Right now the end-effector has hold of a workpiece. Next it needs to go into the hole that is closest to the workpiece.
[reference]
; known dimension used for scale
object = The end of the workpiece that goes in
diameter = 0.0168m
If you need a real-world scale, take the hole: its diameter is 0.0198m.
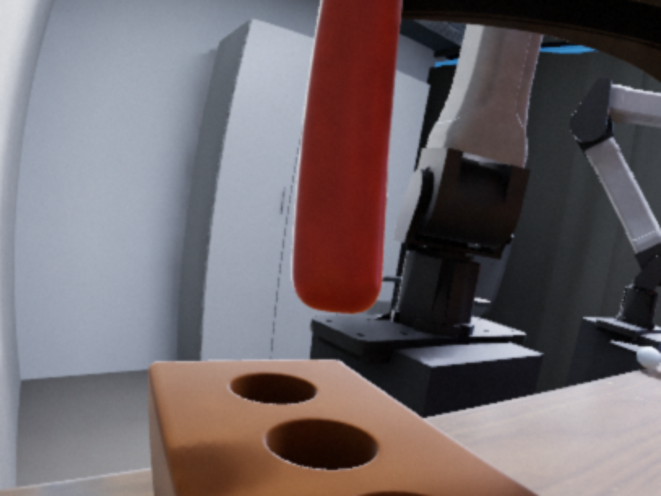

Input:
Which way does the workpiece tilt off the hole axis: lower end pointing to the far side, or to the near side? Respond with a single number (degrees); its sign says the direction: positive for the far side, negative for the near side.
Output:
-1
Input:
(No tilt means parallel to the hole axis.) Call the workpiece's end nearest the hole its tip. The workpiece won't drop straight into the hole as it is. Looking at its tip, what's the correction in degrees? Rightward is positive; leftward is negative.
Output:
-4°
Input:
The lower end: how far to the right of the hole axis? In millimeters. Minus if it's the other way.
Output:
0.0
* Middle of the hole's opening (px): (321,441)
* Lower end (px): (336,312)
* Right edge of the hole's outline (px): (377,447)
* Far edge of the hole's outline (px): (323,419)
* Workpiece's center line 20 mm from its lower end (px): (347,187)
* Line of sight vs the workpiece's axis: 80°
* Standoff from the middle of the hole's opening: 23.1 mm
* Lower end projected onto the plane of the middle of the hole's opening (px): (321,441)
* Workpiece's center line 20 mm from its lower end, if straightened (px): (355,188)
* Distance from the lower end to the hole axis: 0.0 mm
